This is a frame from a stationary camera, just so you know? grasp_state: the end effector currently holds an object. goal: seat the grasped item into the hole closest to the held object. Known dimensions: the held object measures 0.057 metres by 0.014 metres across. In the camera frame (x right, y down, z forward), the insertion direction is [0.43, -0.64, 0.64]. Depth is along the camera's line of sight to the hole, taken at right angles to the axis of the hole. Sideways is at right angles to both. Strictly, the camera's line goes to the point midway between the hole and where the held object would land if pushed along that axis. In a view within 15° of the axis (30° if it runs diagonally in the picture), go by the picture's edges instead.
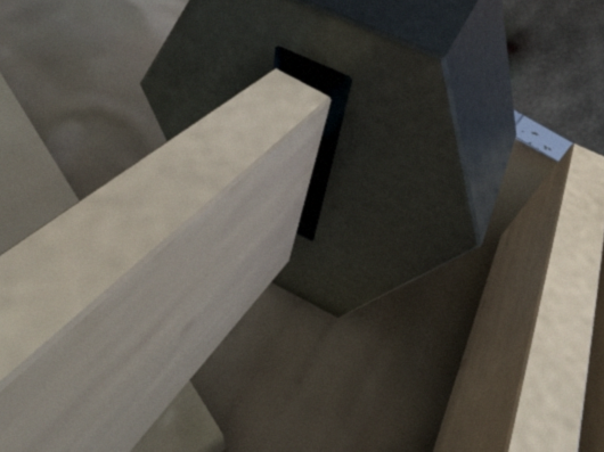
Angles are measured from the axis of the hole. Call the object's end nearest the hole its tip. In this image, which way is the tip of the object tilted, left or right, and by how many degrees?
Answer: Right, 6 degrees

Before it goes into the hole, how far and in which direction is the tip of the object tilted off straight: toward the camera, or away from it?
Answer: 3° away from the camera

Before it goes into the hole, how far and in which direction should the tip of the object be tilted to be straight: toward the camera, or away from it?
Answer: 3° toward the camera
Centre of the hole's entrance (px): (297, 160)
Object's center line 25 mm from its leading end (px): (216, 243)
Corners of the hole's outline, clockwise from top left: (275, 44), (353, 77), (313, 241), (260, 215)
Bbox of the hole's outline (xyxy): [260, 44, 353, 241]
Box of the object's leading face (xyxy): [249, 66, 333, 260]
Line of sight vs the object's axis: 51°
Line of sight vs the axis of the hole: 51°
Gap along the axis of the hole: 7.3 mm
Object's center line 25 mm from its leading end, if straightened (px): (224, 254)
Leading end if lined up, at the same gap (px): (283, 178)
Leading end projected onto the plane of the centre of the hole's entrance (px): (297, 160)
